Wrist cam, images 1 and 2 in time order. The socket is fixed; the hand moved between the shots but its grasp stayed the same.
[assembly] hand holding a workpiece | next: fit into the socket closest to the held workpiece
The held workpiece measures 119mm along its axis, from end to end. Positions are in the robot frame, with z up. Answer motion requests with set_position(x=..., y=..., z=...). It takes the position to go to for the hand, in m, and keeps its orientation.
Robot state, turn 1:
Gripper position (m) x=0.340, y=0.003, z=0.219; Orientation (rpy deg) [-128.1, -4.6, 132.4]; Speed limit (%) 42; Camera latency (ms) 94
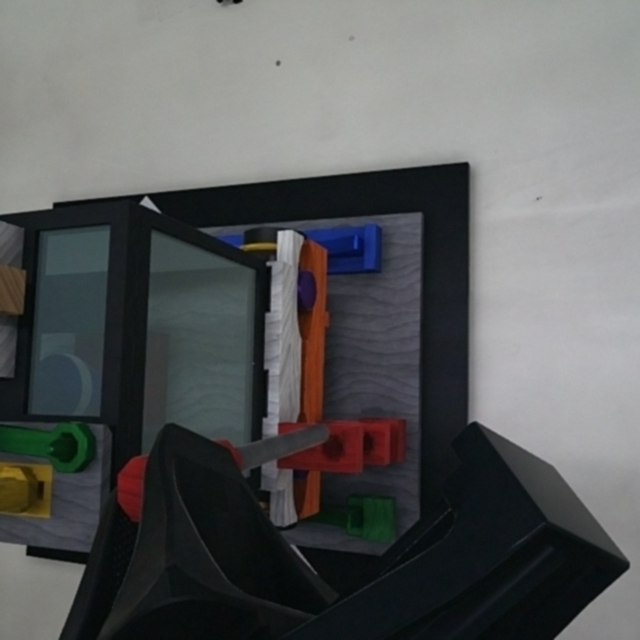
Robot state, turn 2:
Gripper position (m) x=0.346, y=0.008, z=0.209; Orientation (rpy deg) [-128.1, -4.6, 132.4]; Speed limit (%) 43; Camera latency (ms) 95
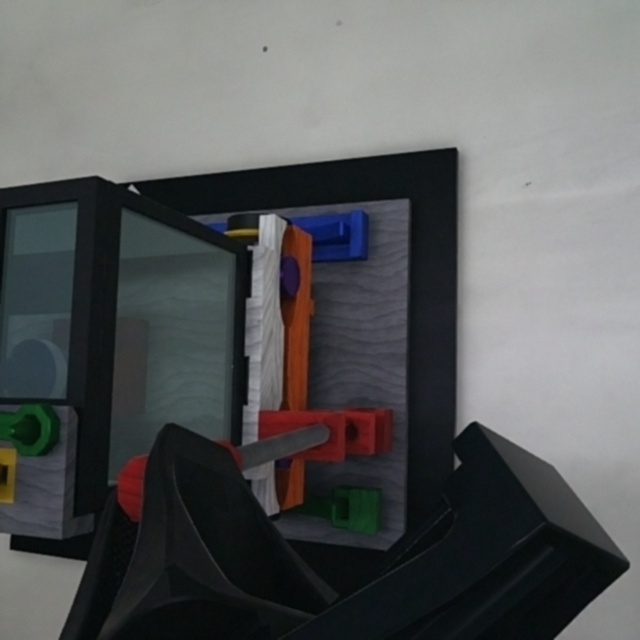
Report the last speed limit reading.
43%

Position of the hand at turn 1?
x=0.340, y=0.003, z=0.219

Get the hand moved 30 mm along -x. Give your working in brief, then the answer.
Now at x=0.346, y=0.008, z=0.209
Move by x=-0.030, y=0.000, z=0.000
x: 0.346 - 0.030 = 0.316
y: 0.008 + 0.000 = 0.008
z: 0.209 + 0.000 = 0.209
Final answer: set_position(x=0.316, y=0.008, z=0.209)
